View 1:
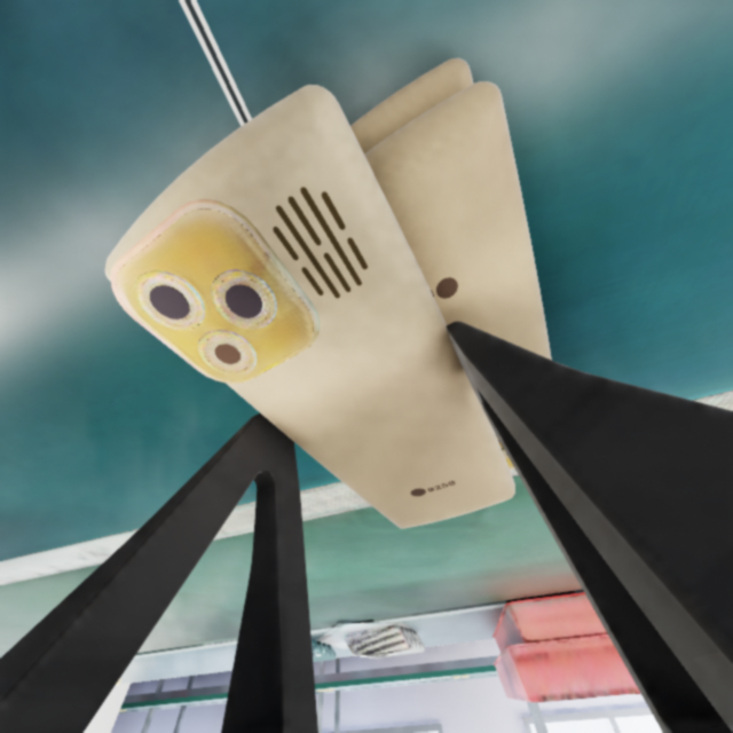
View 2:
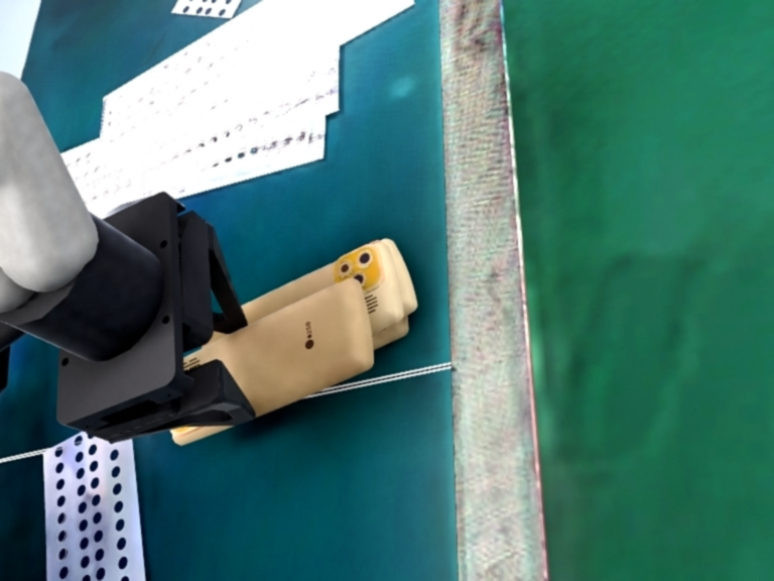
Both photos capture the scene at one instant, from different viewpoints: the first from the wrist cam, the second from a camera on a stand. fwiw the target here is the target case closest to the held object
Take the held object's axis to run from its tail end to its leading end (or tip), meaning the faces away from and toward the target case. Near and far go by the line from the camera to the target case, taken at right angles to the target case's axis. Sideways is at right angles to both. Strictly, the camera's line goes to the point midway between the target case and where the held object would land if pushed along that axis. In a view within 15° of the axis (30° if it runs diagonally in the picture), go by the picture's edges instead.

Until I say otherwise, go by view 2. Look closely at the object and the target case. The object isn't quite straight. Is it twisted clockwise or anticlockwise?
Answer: clockwise
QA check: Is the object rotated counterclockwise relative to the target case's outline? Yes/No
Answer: No
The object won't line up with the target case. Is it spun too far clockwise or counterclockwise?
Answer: It's spun 1.8° too far clockwise.
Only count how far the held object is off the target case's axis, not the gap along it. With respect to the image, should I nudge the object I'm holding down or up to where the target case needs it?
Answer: up
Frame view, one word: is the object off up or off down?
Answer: down
